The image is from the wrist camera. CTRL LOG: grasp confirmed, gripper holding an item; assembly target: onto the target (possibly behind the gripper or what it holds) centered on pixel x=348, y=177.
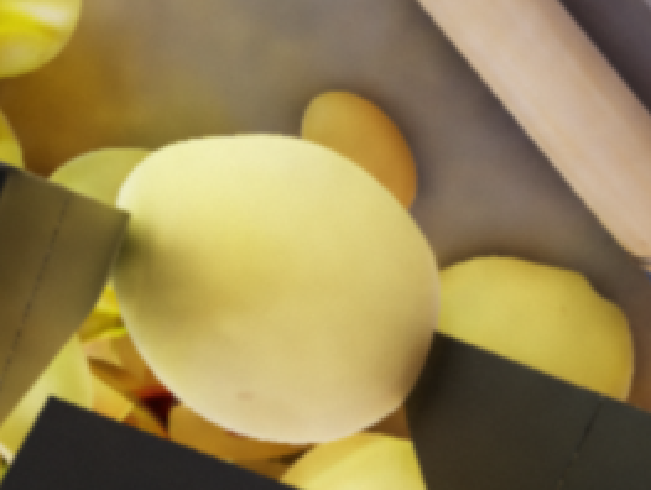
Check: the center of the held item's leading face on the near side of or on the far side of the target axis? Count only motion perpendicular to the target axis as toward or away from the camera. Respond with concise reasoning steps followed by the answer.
Leading end at [275, 272], target at [348, 177]
Gap along the axis ≈ 55.7 mm
Pushed straight on, it lands at [334, 155]
Its miss has a component of 13.4 px to the near side
Scale that way ≈ 3.33 px/mm
Offset = 13.4 / 3.33 = 4.0 mm
Answer: Near side
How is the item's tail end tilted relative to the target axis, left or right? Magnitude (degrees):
12 degrees right
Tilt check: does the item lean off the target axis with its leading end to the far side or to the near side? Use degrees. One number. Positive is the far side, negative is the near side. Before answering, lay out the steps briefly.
If it were straight, the item would be seen about 38° from end-on
It's seen about 46° from end-on
Its tail end leans 46 - 38 = 8° to the far side, so its leading end points to the near side
Answer: -8
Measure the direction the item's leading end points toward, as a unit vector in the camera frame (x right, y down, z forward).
[0.15, -0.54, 0.83]
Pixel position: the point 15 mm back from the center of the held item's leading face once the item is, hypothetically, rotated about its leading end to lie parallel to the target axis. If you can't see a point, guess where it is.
[251, 319]
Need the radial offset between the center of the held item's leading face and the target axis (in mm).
7.1
